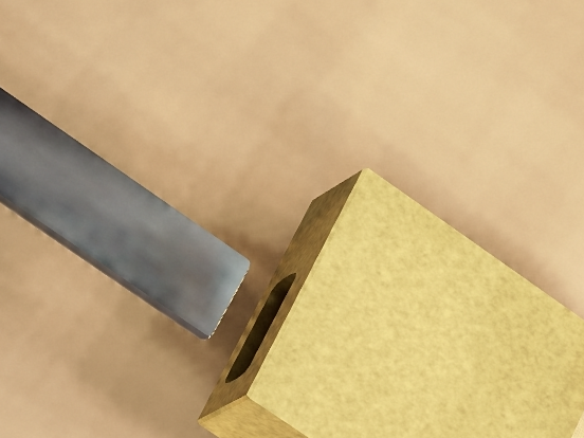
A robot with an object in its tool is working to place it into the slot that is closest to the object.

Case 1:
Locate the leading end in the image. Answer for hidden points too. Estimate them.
(229,302)

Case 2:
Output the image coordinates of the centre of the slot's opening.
(260,327)

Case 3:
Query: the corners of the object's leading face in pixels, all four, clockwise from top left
(246,265), (255,261), (212,340), (202,344)

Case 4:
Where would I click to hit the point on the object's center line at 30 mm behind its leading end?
(44,175)

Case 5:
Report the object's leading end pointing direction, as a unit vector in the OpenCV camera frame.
[0.78, 0.55, 0.31]

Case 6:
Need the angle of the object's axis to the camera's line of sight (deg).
76°

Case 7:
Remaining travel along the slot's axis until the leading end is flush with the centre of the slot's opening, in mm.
8.0 mm

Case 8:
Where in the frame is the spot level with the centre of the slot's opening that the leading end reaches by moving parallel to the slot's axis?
(277,335)

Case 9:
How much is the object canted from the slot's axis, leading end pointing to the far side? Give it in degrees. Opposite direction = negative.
0

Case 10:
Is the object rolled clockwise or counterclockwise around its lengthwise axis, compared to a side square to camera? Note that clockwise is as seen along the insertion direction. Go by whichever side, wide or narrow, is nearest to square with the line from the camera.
counterclockwise

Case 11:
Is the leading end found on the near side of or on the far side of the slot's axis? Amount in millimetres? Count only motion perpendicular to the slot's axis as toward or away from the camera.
near side, 10.0 mm

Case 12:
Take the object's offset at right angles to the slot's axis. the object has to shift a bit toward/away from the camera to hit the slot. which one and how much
away, 10.0 mm
